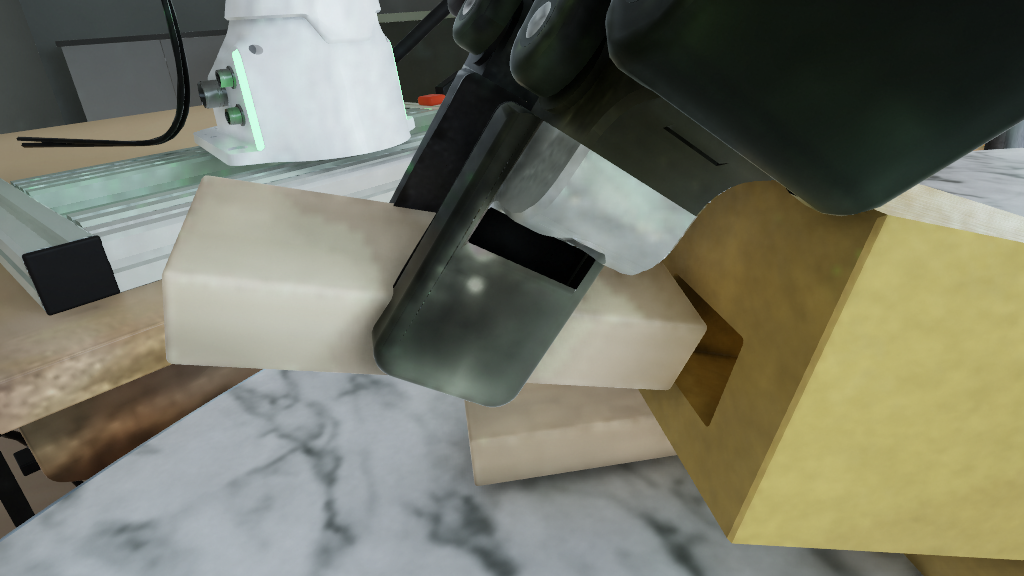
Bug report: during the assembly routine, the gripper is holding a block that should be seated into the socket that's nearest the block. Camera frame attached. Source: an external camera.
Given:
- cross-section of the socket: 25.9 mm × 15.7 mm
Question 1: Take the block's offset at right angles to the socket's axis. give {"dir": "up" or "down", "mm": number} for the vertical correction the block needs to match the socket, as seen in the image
{"dir": "down", "mm": 5}
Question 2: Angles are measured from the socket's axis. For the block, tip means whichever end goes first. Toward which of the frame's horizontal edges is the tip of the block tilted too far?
Toward the top edge
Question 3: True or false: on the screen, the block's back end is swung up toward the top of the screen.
False
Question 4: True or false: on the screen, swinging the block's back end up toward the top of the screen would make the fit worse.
False
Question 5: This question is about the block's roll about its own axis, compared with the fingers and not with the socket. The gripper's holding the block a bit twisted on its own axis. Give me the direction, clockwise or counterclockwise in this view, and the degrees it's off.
Clockwise, 11°
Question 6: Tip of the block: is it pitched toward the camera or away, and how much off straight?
Away, 7°
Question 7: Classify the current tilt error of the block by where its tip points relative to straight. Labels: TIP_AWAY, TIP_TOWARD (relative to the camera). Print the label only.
TIP_AWAY
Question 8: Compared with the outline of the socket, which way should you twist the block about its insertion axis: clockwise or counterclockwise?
Twist it counterclockwise.
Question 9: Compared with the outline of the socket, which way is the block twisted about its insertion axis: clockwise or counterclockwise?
It's twisted clockwise.
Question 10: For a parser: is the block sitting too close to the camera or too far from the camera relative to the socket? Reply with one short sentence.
It is too far from the camera.
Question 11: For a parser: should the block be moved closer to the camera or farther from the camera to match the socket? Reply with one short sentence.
It should be moved closer to the camera.
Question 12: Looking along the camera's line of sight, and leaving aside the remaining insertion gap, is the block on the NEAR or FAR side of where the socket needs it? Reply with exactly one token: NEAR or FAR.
FAR
